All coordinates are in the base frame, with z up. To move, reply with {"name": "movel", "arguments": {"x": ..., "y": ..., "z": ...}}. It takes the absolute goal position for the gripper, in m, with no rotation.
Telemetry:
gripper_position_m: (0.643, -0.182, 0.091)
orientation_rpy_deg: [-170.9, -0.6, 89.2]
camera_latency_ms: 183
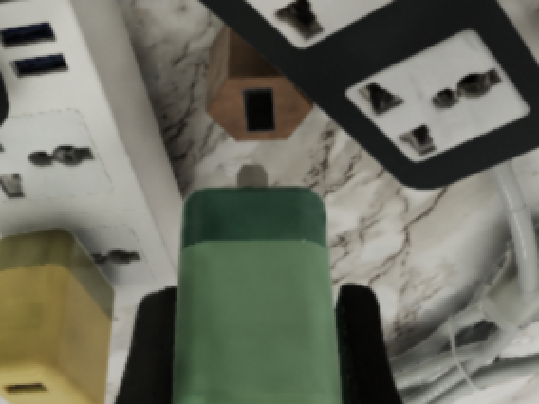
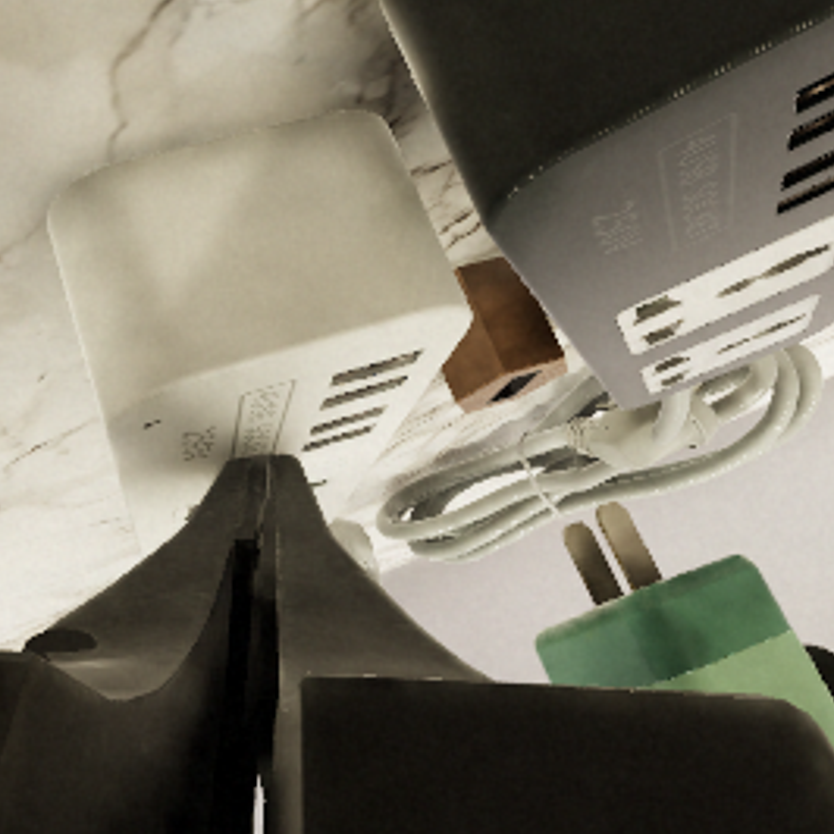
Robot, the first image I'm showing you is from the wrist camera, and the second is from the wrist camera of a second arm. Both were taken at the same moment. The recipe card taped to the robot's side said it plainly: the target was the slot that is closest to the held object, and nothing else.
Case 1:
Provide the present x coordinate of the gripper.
0.643
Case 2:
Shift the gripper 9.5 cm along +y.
{"name": "movel", "arguments": {"x": 0.643, "y": -0.087, "z": 0.091}}
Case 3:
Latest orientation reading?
[-170.9, -0.6, 89.2]
